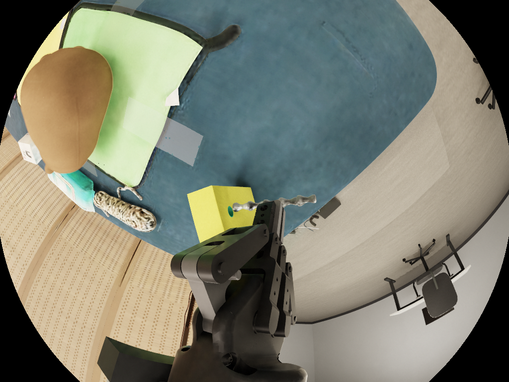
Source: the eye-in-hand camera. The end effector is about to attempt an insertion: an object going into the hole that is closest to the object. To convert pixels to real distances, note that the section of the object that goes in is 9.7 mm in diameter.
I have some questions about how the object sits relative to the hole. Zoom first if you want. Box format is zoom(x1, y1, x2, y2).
zoom(190, 180, 290, 280)
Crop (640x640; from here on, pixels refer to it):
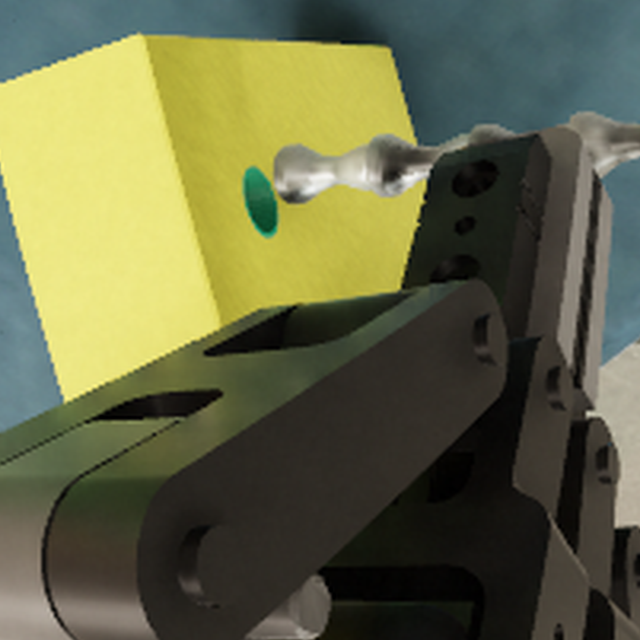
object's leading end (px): (288, 175)
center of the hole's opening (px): (261, 202)
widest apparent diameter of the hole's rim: 64 px
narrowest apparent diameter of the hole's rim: 27 px
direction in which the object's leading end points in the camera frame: [-0.87, 0.13, 0.48]
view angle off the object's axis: 54.6°
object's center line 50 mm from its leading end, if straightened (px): (582, 90)
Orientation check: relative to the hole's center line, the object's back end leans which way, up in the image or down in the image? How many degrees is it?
down, 8.4°
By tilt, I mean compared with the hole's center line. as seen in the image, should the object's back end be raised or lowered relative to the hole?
it should be raised.
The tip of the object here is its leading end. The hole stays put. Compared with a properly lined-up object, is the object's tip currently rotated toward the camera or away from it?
The tip is rotated 12.2° away from the camera.
